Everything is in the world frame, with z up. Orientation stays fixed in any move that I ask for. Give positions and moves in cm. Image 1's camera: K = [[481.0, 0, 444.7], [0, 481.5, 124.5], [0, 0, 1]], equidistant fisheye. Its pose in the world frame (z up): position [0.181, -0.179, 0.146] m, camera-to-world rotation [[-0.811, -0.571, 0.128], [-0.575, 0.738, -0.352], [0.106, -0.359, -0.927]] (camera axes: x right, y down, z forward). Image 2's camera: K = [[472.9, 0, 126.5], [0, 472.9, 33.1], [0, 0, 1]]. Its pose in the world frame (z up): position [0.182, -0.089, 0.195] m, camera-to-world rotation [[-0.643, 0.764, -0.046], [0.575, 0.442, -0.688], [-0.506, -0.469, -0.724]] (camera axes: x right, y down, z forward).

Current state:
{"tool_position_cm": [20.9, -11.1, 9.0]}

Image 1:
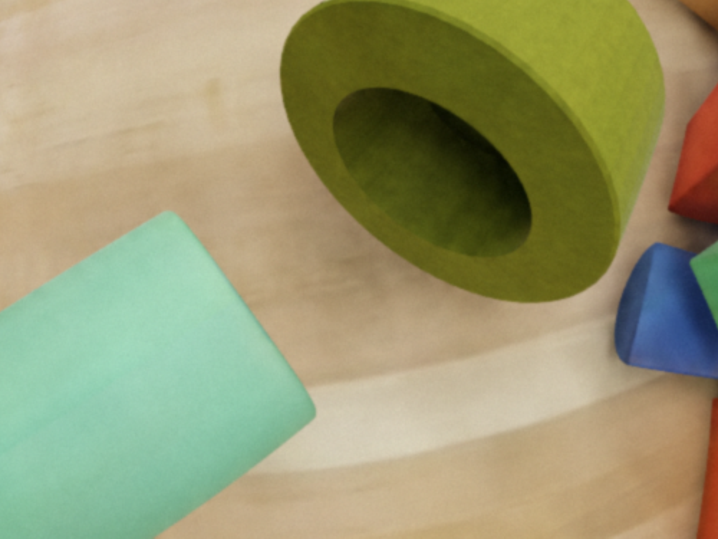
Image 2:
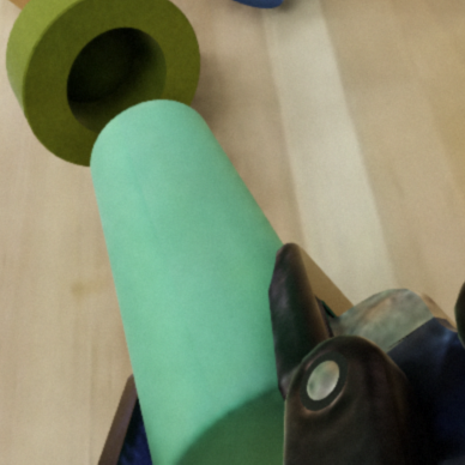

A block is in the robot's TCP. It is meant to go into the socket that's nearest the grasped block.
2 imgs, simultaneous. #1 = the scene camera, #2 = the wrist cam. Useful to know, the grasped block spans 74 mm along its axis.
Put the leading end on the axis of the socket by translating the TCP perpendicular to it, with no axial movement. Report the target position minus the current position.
[-0.9, 0.0, 0.1]
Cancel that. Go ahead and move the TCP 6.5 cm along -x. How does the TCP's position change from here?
[-6.5, 0.0, 0.0]
